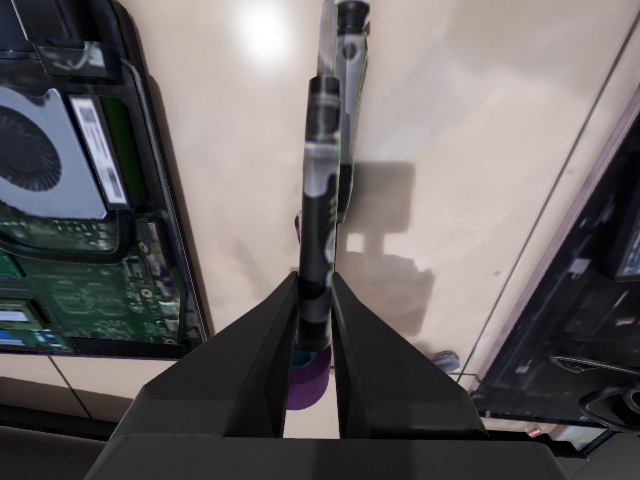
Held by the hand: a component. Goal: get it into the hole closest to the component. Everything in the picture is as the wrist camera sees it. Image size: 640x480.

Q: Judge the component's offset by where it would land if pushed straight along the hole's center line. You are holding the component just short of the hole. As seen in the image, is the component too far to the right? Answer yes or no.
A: Yes
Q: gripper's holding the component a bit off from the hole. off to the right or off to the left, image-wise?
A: to the right
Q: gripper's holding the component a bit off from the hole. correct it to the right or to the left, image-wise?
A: to the left
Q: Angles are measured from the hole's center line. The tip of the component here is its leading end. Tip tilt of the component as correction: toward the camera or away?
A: As correction, the tip should be tilted 7° away from the camera.
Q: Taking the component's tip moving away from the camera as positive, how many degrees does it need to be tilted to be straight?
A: 7°
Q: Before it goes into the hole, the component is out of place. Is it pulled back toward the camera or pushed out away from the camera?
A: Pulled back
